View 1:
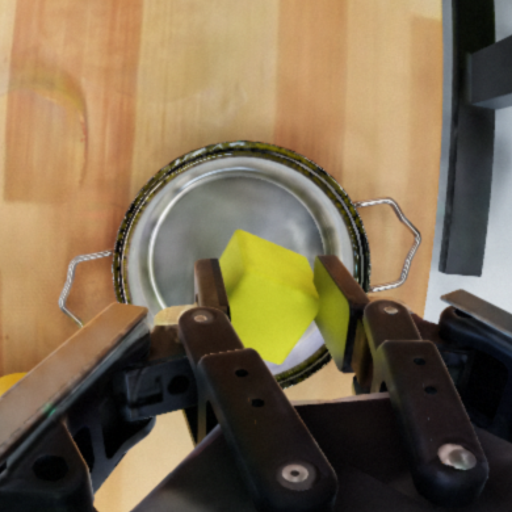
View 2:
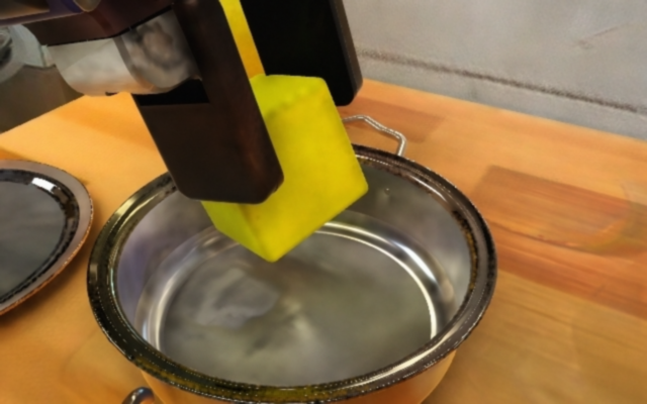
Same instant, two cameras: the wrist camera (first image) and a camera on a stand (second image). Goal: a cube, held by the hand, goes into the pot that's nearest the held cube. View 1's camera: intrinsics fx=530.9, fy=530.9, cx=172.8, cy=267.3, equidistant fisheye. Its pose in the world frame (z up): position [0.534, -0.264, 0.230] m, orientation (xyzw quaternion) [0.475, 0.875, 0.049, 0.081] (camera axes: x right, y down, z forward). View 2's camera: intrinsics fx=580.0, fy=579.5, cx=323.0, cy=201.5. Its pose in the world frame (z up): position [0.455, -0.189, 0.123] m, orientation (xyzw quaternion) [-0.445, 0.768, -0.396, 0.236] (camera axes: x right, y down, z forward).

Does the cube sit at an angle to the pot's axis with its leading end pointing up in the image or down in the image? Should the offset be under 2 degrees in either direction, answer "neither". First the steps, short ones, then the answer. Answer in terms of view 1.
Leading end at (253, 274)
20 mm back along its center line: (261, 305)
If it were straight, that would be at (257, 285)
The difference has a component of 21.6 px down in the image
At about 3.0 px/mm, that's 21.6 / 3.0 = 7.2 mm
Its back end leans asin(7.2 / 20) = 21° that way, so its leading end points up in the image
Answer: Up
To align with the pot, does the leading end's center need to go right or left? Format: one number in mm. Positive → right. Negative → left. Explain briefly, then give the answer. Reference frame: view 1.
Leading end at (253, 274), pot at (242, 274)
Gap along the axis ≈ 10.0 mm
Pushed straight in, it lands at (252, 269)
Its miss has a component of 9.6 px right
Scale that way ≈ 2.63 px/mm
Offset = 9.6 / 2.63 = 3.7 mm
Answer: -3.7
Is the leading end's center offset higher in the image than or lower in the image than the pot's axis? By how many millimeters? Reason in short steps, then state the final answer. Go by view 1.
Leading end at (253, 274), pot at (242, 274)
Gap along the axis ≈ 10.0 mm
Pushed straight in, it lands at (252, 269)
Its miss has a component of 4.5 px up in the image
Scale that way ≈ 2.6 px/mm
Offset = 4.5 / 2.6 = 1.7 mm
Answer: 1.7 mm higher
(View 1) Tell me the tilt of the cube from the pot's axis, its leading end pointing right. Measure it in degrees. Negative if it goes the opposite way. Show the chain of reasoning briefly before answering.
Leading end at (253, 274)
20 mm back along its center line: (261, 305)
If it were straight, that would be at (257, 285)
The difference has a component of 5.6 px right
At about 3.05 px/mm, that's 5.6 / 3.05 = 1.8 mm
Its back end leans asin(1.8 / 20) = 5° that way, so its leading end points left
Answer: -5
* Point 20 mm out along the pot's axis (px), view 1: (244, 284)
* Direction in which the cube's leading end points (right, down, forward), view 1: [0.00, -0.51, 0.86]
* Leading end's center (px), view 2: (291, 212)
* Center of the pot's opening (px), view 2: (294, 235)
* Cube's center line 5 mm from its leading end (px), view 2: (282, 195)
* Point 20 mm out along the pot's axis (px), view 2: (291, 168)
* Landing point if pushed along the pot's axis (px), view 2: (293, 245)
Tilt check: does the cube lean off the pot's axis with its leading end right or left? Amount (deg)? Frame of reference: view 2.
21 degrees right
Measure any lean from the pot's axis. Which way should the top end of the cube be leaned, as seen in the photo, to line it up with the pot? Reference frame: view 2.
Right
